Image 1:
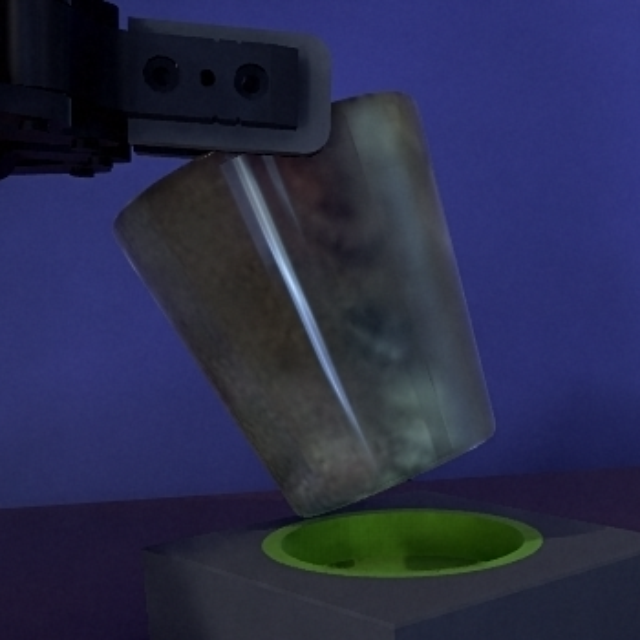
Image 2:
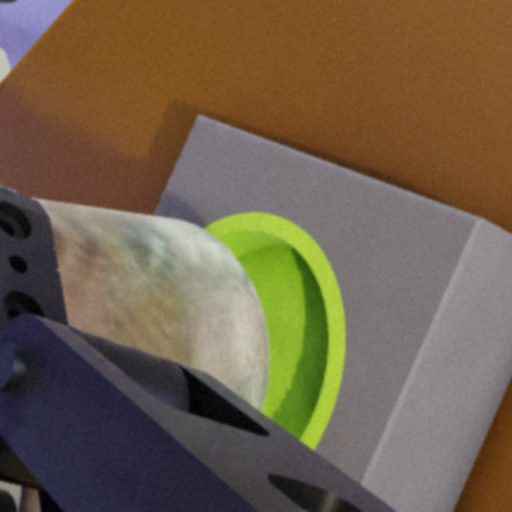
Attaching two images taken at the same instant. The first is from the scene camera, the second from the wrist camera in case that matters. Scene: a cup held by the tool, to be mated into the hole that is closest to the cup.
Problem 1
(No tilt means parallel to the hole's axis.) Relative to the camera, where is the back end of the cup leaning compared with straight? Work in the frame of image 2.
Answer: Toward the camera
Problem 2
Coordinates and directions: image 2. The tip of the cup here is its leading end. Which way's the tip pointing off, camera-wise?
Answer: Away from the camera.
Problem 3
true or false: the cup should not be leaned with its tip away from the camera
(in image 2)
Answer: true
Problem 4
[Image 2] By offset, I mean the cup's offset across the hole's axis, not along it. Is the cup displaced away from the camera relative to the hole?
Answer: No
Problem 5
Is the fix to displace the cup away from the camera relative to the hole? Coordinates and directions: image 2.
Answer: Yes
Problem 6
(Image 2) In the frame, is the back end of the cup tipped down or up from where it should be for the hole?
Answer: down
